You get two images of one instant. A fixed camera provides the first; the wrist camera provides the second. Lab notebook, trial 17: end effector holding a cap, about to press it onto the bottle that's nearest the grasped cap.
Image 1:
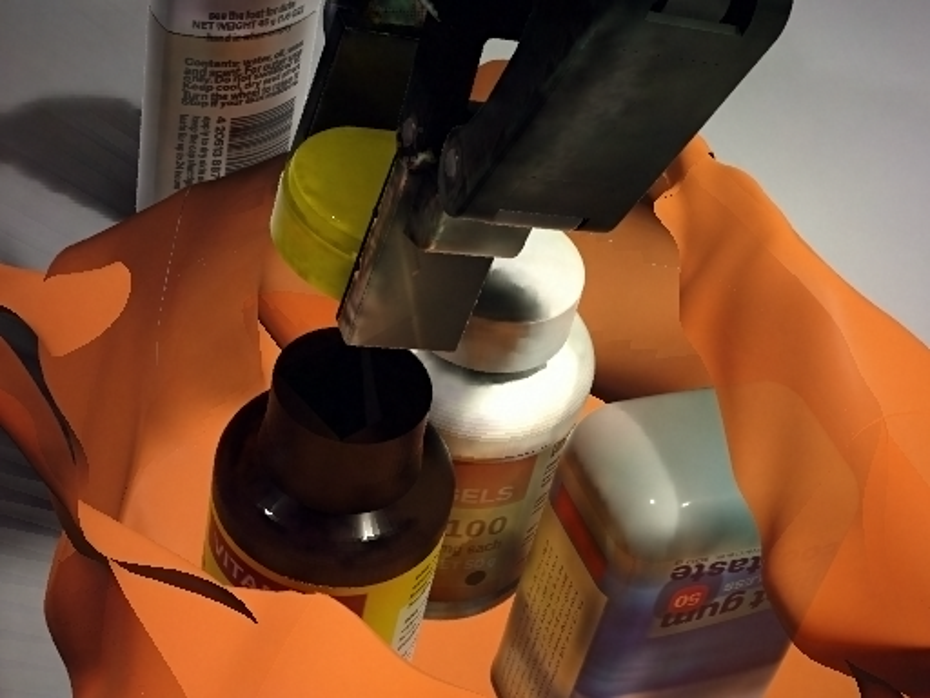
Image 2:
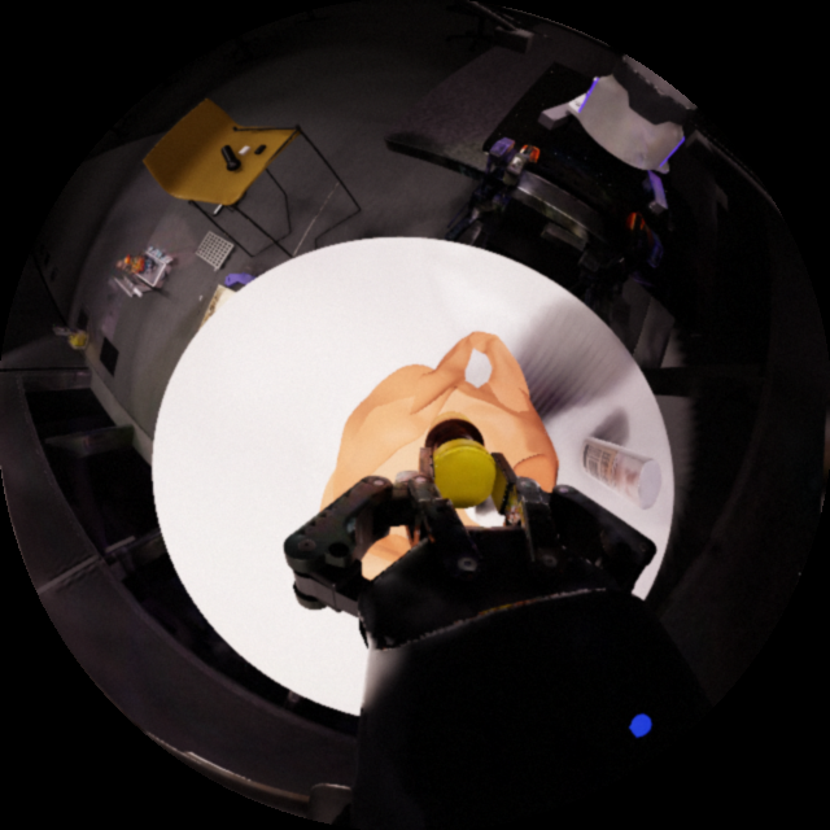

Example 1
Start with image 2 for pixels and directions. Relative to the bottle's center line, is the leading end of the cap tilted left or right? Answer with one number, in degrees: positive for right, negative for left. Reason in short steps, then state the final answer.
Leading end at (460, 470)
10 mm back along its center line: (462, 477)
If it were straight, that would be at (461, 474)
The difference has a component of 1.3 px right
At about 1.75 px/mm, that's 1.3 / 1.75 = 0.7 mm
Its tail end leans asin(0.7 / 10) = 4° that way, so its leading end points left
So: -4
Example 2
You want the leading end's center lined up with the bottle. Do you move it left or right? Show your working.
Leading end at (460, 470), bottle at (456, 456)
Gap along the axis ≈ 35.2 mm
Pushed straight on, it lands at (457, 456)
Its miss has a component of 1.0 px right
Scale that way ≈ 1.38 px/mm
Offset = 1.0 / 1.38 = 0.7 mm
So: left
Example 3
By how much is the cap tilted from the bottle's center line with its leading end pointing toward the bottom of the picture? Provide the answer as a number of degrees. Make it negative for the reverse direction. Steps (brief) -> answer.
Leading end at (460, 470)
10 mm back along its center line: (462, 477)
If it were straight, that would be at (461, 474)
The difference has a component of 2.9 px toward the bottom of the picture
At about 1.67 px/mm, that's 2.9 / 1.67 = 1.7 mm
Its tail end leans asin(1.7 / 10) = 10° that way, so its leading end points toward the top of the picture
So: -10
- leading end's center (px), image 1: (376, 248)
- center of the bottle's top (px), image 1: (352, 383)
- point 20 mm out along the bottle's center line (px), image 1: (367, 310)
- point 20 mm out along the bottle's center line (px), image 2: (457, 463)
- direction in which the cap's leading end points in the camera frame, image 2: [0.01, -0.26, 0.97]
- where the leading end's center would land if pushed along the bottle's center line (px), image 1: (351, 381)
